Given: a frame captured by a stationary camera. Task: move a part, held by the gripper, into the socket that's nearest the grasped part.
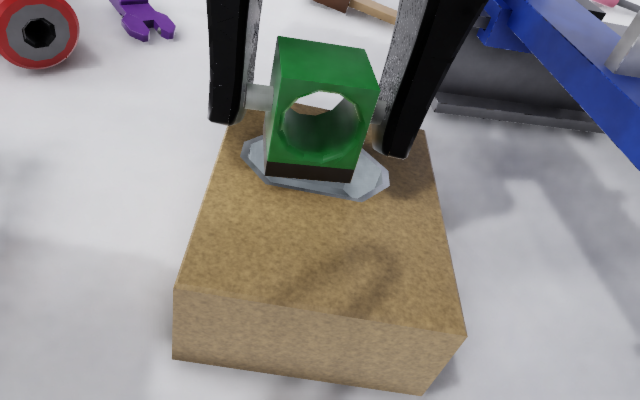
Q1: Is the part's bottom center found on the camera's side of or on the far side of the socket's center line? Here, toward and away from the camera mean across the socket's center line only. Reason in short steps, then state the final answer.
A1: Bottom at (304, 156), socket at (316, 163)
Gap along the axis ≈ 3.6 mm
Pushed straight in, it lands at (302, 166)
Its miss has a component of 6.4 px towards the camera
Scale that way ≈ 2.26 px/mm
Offset = 6.4 / 2.26 = 2.8 mm
Answer: camera's side
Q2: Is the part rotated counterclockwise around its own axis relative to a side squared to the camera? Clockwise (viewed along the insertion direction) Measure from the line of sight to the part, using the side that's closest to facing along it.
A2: yes
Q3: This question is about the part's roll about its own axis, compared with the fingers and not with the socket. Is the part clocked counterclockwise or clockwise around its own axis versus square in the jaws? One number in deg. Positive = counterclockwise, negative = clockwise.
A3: 9
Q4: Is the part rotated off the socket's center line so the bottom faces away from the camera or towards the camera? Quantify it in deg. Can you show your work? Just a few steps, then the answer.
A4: If it were straight, the part would be seen about 53° from end-on
It's seen about 54° from end-on
Its rear end leans 54 - 53 = 1° away from the camera, so its bottom points towards the camera
Answer: 1° towards
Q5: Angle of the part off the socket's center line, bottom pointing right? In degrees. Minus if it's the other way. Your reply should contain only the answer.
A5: 0
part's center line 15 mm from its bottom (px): (316, 107)
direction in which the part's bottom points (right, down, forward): [-0.21, 0.73, 0.65]
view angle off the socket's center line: 53°
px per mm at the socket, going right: 3.6
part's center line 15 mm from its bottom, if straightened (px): (316, 108)
